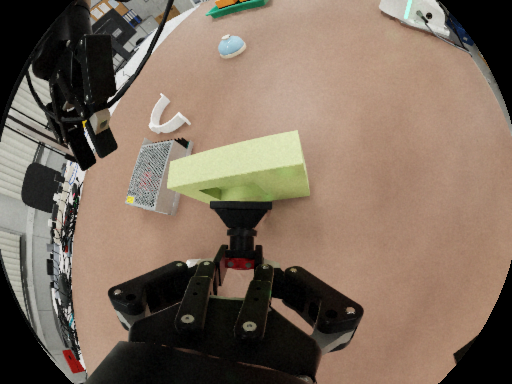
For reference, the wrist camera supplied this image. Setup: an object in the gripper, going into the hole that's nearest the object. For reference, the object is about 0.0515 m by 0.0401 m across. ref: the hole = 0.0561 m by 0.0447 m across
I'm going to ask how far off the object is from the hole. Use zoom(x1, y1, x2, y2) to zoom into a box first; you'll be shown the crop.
zoom(160, 150, 320, 310)
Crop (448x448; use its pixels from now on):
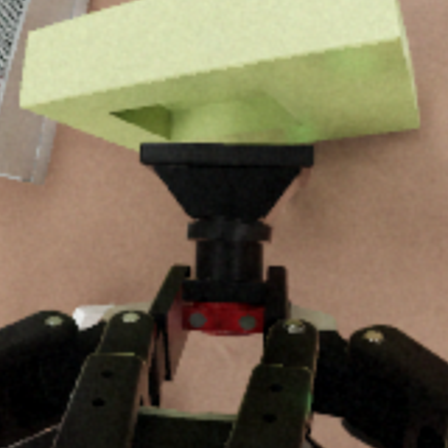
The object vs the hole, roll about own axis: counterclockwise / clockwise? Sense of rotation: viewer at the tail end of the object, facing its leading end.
Clockwise
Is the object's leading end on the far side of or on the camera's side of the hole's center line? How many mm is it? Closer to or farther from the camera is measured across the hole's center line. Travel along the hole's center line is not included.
Can't tell exactly from this view: probably between 12.0 mm to the camera's side and 3.0 mm to the far side. I'd look again from closer, or from another side.
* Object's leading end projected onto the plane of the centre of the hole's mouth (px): (231, 110)
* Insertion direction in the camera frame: [-0.04, -0.96, 0.28]
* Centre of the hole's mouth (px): (209, 119)
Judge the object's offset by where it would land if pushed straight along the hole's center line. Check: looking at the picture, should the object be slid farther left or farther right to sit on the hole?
Farther left
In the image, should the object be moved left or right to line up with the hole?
Left
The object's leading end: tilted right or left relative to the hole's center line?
Right
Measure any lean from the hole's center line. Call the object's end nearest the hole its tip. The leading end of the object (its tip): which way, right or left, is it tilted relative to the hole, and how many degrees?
Right, 3°
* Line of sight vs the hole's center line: 74°
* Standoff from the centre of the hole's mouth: 15.8 mm
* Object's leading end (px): (232, 156)
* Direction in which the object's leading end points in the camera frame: [0.02, -0.96, 0.29]
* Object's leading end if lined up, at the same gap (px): (209, 163)
